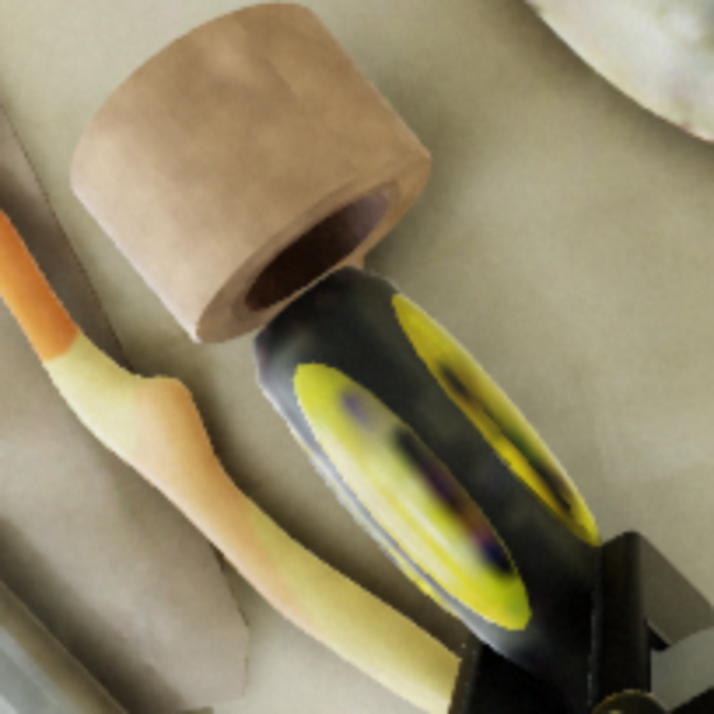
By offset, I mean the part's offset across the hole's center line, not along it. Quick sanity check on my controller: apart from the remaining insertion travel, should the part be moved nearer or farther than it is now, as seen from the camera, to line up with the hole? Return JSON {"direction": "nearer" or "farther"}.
{"direction": "nearer"}
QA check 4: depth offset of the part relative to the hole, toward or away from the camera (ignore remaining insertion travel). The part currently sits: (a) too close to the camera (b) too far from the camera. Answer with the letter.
b
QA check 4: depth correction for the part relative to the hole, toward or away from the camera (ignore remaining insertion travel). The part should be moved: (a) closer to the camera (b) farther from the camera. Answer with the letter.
a
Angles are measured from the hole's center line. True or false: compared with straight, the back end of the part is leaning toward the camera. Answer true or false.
false
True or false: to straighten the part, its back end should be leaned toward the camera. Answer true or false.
true
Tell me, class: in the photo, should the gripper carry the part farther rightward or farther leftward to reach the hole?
It should carry it farther rightward.
